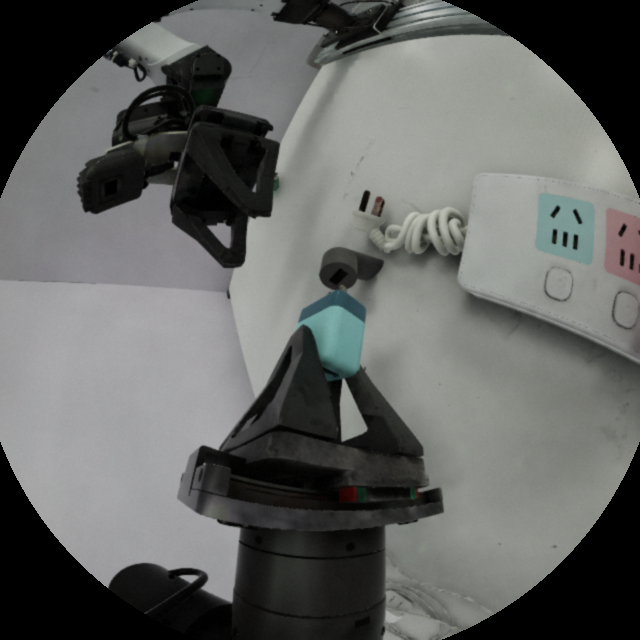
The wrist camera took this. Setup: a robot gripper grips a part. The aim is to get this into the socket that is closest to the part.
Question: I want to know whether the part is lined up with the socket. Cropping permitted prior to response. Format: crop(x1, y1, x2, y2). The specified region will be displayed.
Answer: crop(250, 210, 410, 370)
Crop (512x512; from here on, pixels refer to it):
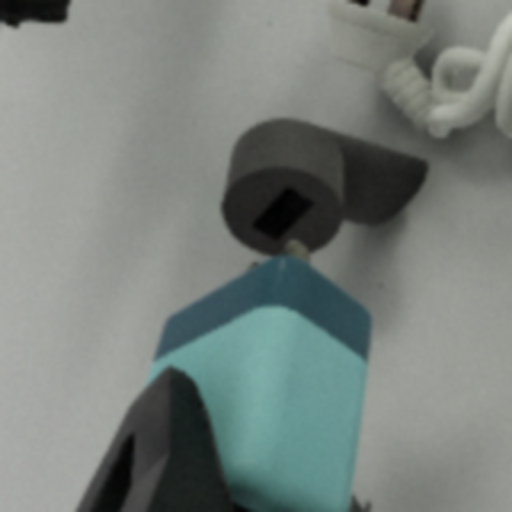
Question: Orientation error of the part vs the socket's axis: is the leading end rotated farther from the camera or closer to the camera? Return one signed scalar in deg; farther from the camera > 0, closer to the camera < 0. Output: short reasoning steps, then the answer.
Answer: Leading end at [278, 256]
50 mm back along its center line: [232, 468]
If it were straight, that would be at [257, 457]
The difference has a component of 15.8 px farther from the camera
At about 2.83 px/mm, that's 15.8 / 2.83 = 5.6 mm
Its rear end leans asin(5.6 / 50) = 6° that way, so its leading end points closer to the camera
Answer: -6
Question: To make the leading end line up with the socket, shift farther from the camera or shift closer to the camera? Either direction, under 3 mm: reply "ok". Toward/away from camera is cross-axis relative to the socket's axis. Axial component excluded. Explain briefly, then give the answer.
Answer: Leading end at [278, 256], socket at [282, 214]
Gap along the axis ≈ 25.0 mm
Pushed straight in, it lands at [285, 184]
Its miss has a component of 30.8 px closer to the camera
Scale that way ≈ 3.15 px/mm
Offset = 30.8 / 3.15 = 9.8 mm
Answer: farther
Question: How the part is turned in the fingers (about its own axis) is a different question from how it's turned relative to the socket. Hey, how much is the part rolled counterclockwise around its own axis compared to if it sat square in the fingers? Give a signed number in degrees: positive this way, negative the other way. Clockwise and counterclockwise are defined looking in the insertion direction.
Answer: -6
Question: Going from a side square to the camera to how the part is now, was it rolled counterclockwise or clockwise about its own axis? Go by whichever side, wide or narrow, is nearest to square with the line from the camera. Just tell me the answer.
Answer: clockwise
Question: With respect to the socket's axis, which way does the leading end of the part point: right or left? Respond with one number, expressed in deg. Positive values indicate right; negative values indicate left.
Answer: 5
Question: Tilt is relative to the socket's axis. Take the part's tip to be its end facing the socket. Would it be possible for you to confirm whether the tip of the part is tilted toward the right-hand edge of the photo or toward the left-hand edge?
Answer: It is tilted toward the right-hand edge.
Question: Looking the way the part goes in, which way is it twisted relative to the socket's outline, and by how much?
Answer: Clockwise, 9°
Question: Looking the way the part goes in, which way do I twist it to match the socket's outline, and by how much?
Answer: Counterclockwise, 9°
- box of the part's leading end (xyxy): [248, 236, 310, 274]
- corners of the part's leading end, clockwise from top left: [248, 262], [292, 236], [310, 249], [265, 274]
